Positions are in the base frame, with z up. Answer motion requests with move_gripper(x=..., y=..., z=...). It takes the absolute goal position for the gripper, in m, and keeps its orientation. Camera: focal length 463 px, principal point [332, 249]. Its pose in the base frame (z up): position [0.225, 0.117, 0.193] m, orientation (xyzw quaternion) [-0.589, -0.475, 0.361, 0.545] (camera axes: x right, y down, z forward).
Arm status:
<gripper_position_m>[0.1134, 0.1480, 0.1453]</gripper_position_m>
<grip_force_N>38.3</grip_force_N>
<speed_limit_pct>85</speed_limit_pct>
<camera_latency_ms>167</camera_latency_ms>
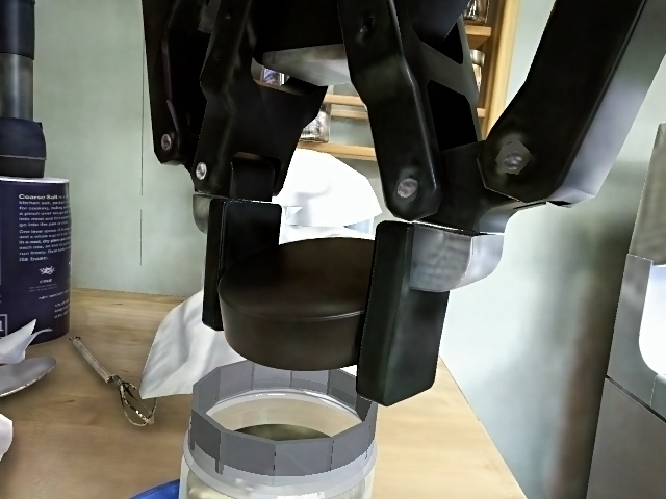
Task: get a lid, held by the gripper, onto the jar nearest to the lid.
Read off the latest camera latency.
167 ms
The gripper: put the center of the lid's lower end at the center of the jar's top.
move_gripper(x=0.1204, y=0.1384, z=0.1274)
